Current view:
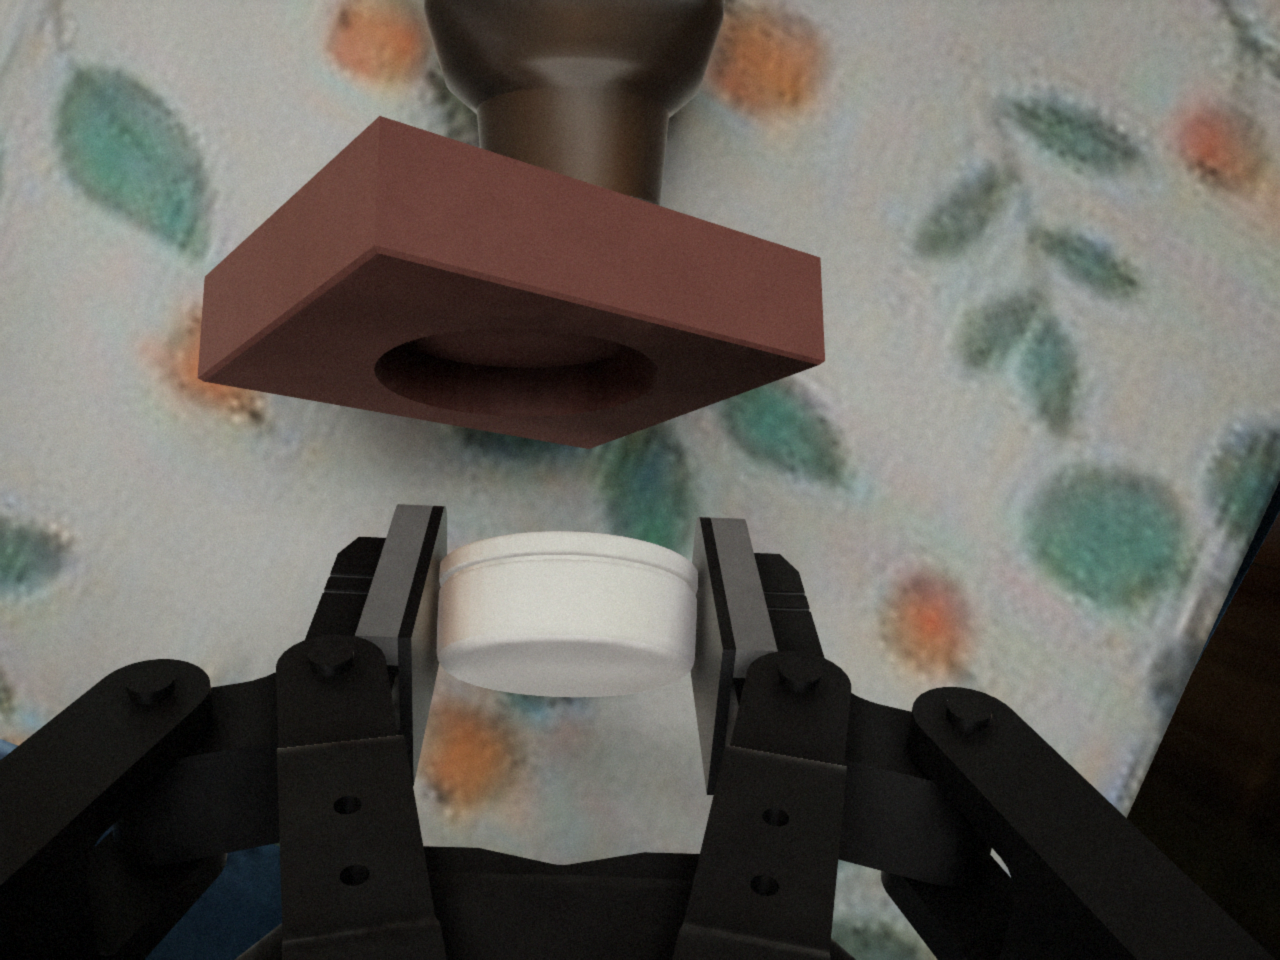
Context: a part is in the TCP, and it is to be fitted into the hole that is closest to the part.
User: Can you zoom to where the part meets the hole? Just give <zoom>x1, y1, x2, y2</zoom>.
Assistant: <zoom>110, 60, 890, 840</zoom>
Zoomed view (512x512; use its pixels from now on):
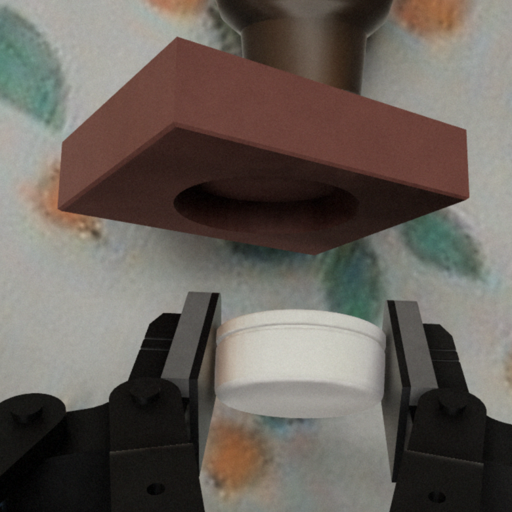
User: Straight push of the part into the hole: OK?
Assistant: Not yet. Swing the part's tail end 9 degrees away from the camera, pivoting on its leading end. Shift the part 0.008 m left and 0.004 m away from the camera. Then slide it straight in.
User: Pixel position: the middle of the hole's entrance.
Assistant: (268, 208)
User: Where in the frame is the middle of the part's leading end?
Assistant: (301, 337)
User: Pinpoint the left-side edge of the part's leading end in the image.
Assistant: (215, 334)
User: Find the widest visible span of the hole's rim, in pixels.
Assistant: 188
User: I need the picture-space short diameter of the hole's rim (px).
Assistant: 57
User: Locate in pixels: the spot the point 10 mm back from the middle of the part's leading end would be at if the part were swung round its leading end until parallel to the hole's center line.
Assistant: (301, 382)
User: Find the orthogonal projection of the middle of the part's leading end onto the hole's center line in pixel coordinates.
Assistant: (266, 339)
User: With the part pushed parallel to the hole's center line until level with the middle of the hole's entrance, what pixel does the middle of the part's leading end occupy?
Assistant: (301, 203)
